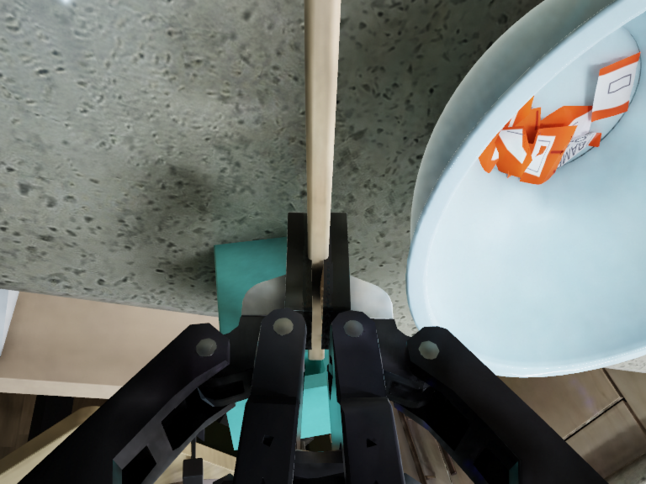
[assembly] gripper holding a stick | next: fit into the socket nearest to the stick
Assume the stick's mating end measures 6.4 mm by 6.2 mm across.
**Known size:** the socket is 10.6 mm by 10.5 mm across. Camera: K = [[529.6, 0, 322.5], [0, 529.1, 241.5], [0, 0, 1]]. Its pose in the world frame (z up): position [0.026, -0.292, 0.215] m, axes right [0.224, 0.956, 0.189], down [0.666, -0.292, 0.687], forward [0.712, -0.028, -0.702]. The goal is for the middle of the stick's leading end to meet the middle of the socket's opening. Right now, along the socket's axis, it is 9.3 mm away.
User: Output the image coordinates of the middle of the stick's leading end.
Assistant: [316, 353]
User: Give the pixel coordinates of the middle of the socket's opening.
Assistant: [310, 363]
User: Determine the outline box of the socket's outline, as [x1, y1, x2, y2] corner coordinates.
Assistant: [295, 350, 325, 376]
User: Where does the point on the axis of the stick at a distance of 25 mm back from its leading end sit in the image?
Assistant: [316, 319]
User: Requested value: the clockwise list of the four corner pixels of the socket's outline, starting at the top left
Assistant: [295, 353], [320, 350], [325, 372], [299, 376]
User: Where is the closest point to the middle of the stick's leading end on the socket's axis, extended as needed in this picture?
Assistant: [310, 349]
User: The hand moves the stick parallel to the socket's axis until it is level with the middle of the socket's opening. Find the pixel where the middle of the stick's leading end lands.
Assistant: [315, 366]
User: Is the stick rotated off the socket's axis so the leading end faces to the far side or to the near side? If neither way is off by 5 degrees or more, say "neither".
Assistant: far side
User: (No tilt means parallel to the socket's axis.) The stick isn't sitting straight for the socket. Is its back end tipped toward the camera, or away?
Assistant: Toward
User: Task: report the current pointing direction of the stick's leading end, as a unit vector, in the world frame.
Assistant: [0.97, -0.22, -0.12]
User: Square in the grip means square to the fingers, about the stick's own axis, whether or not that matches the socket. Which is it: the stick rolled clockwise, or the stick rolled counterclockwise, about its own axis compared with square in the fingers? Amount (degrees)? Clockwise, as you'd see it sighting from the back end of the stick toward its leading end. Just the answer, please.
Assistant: 1.1 degrees counterclockwise
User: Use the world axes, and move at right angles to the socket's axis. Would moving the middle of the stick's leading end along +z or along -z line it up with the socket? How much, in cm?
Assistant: 0.2 cm -z
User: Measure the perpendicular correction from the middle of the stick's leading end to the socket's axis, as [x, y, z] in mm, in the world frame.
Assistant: [-0.5, -1.8, -1.9]
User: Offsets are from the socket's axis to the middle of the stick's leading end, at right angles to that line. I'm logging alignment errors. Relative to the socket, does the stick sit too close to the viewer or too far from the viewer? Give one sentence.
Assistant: It sits too close to the viewer.
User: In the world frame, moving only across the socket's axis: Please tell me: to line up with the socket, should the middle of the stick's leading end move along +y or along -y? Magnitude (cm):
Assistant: 0.2 cm -y
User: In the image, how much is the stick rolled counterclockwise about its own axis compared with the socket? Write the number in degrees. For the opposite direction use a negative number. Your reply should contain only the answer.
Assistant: -9.5
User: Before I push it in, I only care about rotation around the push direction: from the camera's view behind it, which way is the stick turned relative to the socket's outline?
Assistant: Clockwise
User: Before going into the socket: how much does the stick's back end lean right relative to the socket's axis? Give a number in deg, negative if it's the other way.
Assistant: -0.3
